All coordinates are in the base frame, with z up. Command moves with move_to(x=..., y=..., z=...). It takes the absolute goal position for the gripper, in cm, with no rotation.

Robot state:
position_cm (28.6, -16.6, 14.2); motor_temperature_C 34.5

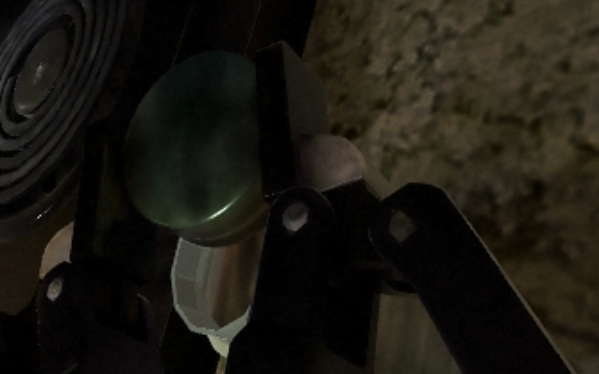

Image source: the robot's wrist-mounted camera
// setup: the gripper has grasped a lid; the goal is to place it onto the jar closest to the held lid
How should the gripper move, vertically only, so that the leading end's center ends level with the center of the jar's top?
move_to(x=28.6, y=-16.6, z=12.3)
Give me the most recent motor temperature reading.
34.5 C
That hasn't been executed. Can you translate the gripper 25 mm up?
move_to(x=28.6, y=-16.6, z=16.7)
